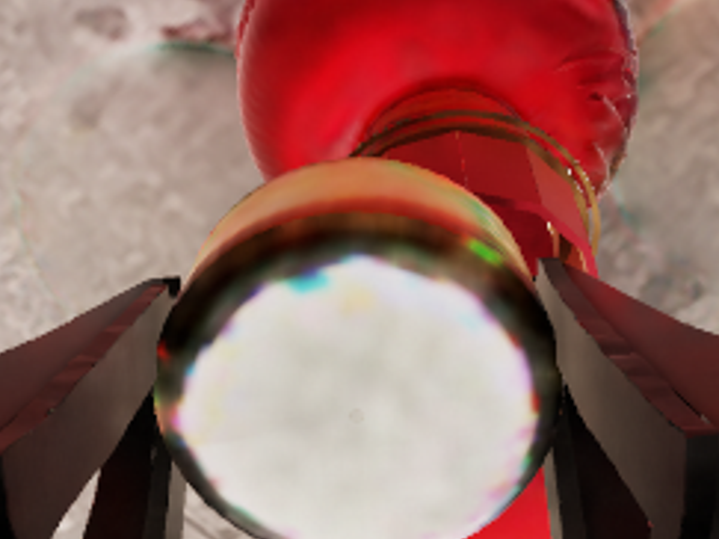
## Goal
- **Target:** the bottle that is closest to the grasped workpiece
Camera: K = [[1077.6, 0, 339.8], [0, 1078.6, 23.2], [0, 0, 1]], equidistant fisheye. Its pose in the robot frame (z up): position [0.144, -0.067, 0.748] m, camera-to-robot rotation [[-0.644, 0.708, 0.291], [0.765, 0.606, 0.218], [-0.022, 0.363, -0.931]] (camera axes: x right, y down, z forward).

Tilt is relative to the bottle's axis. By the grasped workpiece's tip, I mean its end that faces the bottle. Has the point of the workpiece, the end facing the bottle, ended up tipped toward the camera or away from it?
Away from it
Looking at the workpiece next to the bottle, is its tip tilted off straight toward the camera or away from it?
Its tip is tilted off away from the camera.
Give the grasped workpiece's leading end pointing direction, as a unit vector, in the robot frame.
[0.15, 0.13, -0.98]
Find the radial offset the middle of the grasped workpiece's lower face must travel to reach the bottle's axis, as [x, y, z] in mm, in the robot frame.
[-4.6, 15.7, 0.0]
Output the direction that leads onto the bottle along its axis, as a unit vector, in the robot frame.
[0.00, 0.00, -1.00]
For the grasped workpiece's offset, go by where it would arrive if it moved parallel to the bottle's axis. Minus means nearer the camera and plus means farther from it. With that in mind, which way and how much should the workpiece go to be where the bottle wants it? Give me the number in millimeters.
+7.8 mm
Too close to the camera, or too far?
Too close.
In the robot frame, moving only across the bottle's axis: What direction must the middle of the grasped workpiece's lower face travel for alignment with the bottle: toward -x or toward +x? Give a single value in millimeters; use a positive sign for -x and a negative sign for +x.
4.6
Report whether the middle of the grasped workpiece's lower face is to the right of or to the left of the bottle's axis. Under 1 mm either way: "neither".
Left
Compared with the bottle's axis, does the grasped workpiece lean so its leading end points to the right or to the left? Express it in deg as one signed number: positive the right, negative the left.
-1
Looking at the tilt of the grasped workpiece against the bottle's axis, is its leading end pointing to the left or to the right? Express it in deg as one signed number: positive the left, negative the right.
1
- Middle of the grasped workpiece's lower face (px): (360, 321)
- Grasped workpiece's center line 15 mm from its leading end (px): (359, 375)
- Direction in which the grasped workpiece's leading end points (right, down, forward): [0.02, -0.17, 0.99]
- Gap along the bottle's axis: 10.7 mm
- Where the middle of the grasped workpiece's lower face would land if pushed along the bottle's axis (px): (360, 275)
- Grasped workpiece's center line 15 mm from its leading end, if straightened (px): (359, 396)
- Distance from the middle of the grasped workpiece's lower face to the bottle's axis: 16.3 mm
